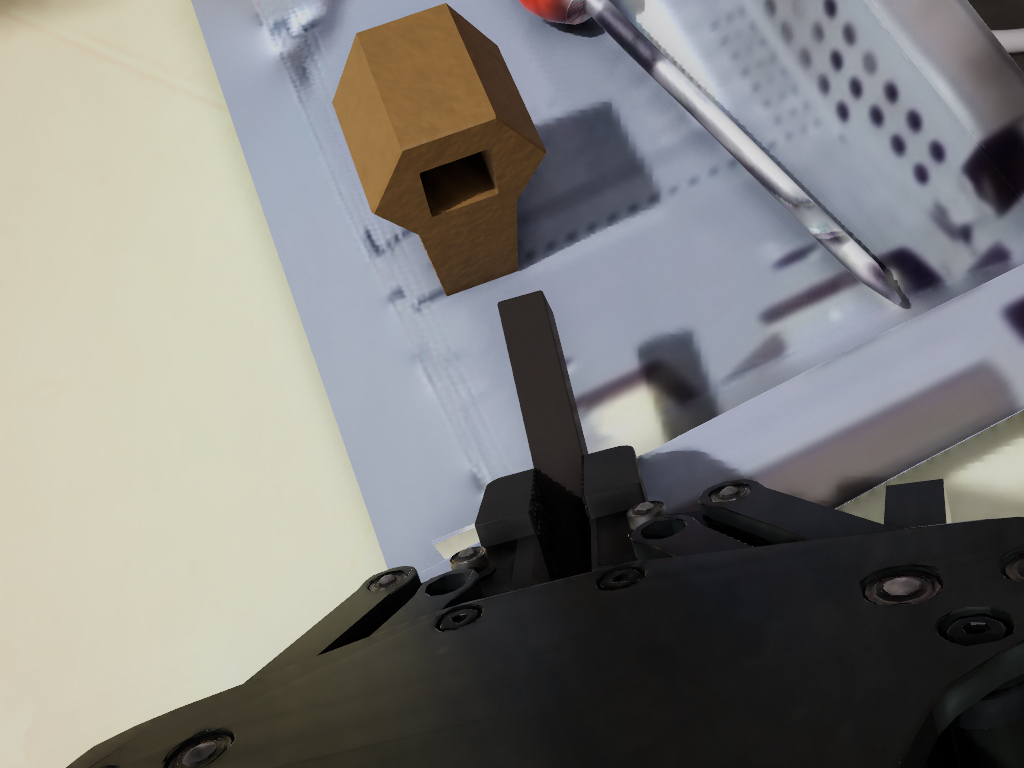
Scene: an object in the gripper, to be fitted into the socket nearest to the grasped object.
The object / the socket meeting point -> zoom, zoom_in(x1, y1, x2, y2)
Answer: zoom_in(270, 30, 760, 520)
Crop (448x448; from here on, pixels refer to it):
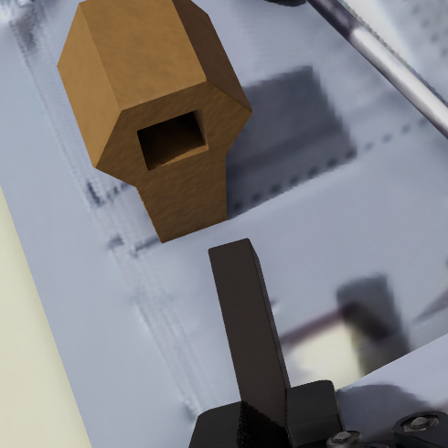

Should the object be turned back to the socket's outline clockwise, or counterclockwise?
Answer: clockwise

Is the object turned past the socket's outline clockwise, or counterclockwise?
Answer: counterclockwise

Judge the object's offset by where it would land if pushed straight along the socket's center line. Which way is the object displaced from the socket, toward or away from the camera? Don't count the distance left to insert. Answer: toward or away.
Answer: toward

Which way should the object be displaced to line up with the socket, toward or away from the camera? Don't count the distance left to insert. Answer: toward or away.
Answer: away

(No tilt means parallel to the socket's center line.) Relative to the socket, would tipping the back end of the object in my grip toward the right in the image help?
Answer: Yes

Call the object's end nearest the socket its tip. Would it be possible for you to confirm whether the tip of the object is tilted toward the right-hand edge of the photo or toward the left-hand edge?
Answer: It is tilted toward the right-hand edge.

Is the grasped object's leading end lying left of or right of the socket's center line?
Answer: right

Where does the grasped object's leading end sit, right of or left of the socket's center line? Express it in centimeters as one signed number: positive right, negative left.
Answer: +0.23

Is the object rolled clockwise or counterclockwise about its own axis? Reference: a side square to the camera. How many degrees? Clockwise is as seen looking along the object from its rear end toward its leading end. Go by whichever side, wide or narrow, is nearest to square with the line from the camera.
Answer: counterclockwise, 8 degrees

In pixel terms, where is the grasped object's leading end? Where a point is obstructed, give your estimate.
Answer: (233, 252)

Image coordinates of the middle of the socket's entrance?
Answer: (174, 140)

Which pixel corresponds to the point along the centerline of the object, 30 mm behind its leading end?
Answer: (267, 408)

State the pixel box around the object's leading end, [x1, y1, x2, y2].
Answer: [206, 236, 258, 268]

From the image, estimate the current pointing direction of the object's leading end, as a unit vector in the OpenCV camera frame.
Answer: [-0.19, -0.90, 0.39]

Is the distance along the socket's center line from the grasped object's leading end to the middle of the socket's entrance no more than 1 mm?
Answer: no

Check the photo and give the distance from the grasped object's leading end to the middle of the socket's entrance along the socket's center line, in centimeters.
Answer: 2.87 cm

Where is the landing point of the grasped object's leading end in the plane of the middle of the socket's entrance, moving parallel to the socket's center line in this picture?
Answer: (182, 130)
